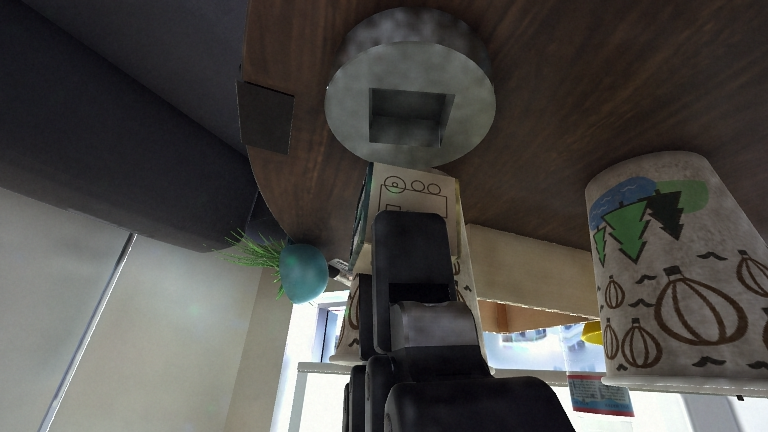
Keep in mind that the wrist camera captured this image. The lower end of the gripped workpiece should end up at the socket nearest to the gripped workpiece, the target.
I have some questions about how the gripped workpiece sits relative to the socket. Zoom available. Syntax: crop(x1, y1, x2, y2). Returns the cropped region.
crop(310, 30, 530, 250)
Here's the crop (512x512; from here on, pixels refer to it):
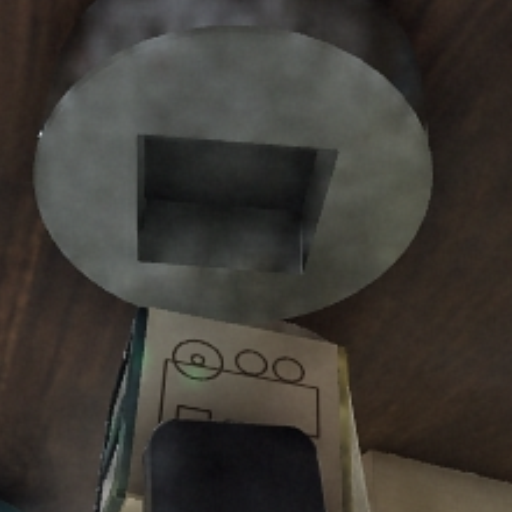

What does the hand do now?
Turn the gripped workpiece 10 degrees anticlockwise, as seen from its rear end. Shift the gripped workpiece 3.4 mm away from the viewer. Then slide it straight in.

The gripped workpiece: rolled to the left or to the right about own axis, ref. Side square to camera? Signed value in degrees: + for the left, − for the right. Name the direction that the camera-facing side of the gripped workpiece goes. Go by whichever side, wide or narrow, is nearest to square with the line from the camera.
-14

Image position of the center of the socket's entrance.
[228, 211]

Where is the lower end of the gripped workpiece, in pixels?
[218, 375]

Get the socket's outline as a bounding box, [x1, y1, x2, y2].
[136, 133, 339, 274]

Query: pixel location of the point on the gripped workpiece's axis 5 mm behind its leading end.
[216, 402]

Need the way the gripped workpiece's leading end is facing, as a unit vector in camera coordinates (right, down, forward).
[0.08, -0.88, 0.47]

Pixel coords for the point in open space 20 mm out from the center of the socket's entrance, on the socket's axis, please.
[224, 296]

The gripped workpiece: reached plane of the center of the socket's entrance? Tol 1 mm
No

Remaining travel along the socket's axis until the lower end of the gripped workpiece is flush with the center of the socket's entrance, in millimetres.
38.4 mm

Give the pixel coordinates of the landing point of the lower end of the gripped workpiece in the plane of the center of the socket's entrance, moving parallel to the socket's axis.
[226, 198]

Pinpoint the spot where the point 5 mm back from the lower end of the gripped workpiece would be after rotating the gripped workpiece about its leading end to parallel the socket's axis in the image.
[216, 402]
